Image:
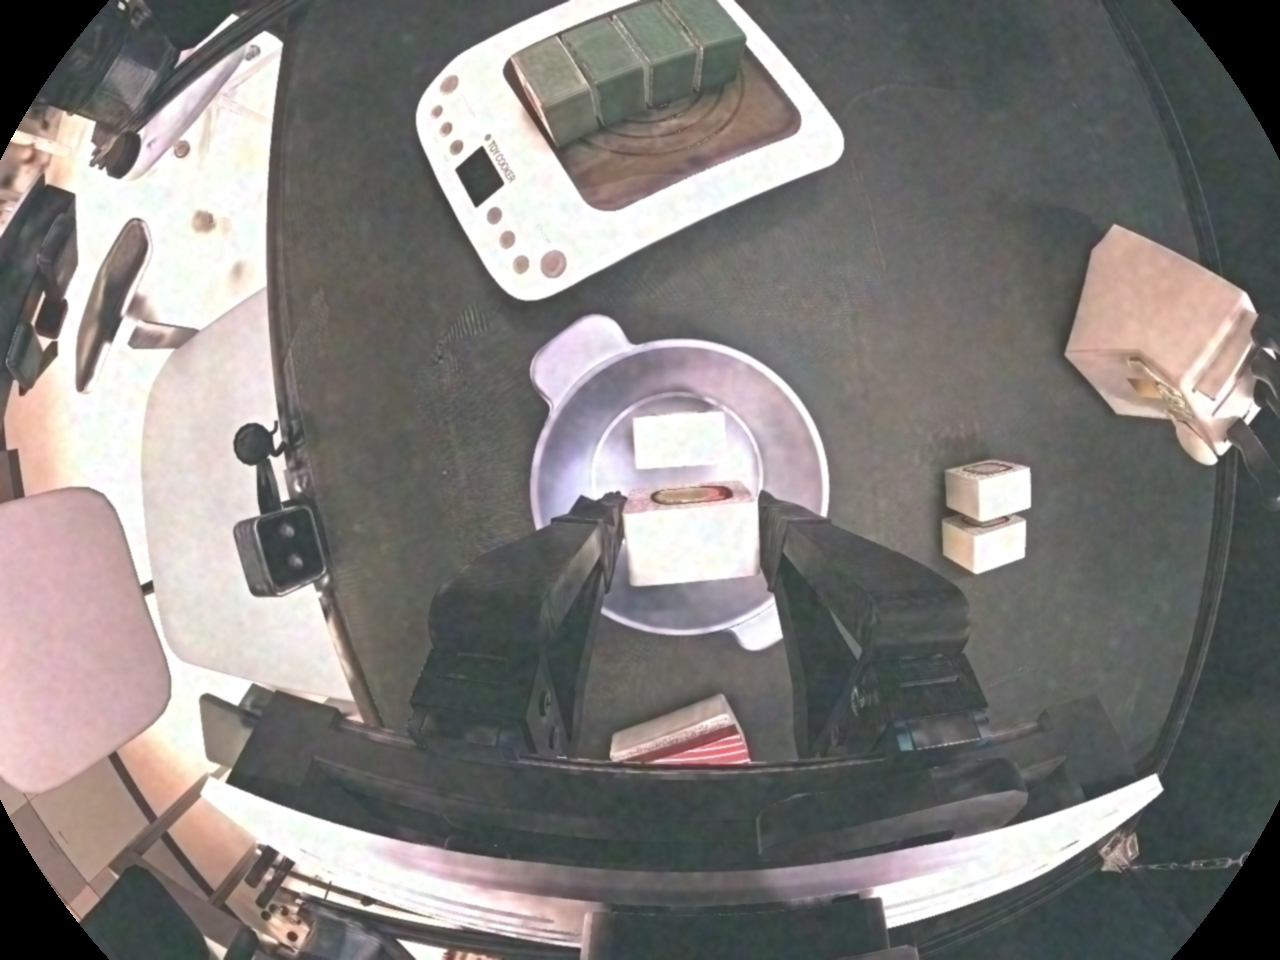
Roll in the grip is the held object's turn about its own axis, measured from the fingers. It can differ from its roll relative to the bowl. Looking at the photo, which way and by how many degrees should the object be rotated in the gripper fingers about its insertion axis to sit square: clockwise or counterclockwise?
clockwise, 6°
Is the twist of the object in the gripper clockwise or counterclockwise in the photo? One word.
counterclockwise
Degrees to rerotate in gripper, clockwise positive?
+6°
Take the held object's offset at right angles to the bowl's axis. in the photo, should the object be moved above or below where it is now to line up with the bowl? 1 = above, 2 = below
1
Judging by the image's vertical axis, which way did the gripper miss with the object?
Down
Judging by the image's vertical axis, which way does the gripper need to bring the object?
Up
